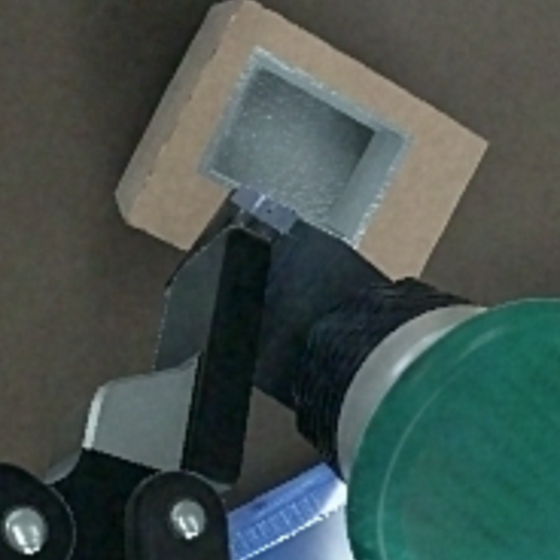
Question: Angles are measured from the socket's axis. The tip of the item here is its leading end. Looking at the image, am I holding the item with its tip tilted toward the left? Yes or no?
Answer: Yes

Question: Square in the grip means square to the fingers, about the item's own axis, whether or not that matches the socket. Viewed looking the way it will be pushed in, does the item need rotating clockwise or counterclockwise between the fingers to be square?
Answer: counterclockwise

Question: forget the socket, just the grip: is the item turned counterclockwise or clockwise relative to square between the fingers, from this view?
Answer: clockwise

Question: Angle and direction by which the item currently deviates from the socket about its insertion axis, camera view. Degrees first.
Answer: 11° clockwise

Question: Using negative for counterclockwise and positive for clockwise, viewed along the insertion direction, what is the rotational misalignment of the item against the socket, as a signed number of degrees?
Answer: +11°

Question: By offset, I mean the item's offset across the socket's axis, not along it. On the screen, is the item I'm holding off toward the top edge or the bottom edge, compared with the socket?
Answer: bottom

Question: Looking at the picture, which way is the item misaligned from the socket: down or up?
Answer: Down

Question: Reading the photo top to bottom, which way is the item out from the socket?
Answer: Toward the bottom

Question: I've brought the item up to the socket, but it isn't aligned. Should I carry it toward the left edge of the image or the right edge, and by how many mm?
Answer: The right edge, 17.5 mm

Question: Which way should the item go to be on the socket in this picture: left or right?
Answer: right

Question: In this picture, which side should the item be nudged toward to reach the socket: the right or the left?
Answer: It should be nudged toward the right.
